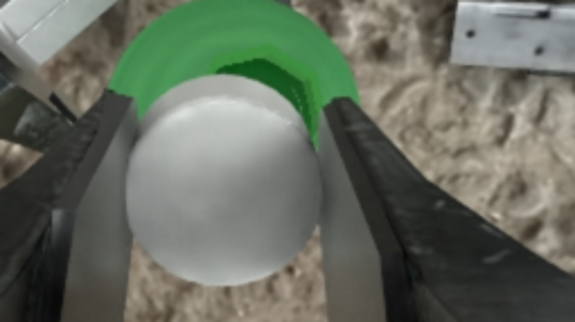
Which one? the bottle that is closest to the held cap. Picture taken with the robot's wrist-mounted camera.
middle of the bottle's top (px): (257, 114)
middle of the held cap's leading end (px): (221, 162)
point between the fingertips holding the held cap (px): (224, 89)
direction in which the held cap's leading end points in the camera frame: [-0.01, -0.27, 0.96]

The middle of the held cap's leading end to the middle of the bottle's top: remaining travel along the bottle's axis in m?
Unclear from nearly end-on: roughly 0.002 to 0.019 m. A look from the side would help.
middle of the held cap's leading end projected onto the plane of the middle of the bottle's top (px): (220, 161)

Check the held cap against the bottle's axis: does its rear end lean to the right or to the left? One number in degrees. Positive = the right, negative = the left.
-0.6

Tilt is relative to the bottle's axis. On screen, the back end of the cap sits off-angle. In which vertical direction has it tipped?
Down

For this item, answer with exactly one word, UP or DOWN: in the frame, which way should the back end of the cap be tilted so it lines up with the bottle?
UP

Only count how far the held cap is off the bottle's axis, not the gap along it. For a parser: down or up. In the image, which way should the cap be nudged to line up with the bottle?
up

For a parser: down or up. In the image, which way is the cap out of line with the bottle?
down

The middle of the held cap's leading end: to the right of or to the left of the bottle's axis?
left
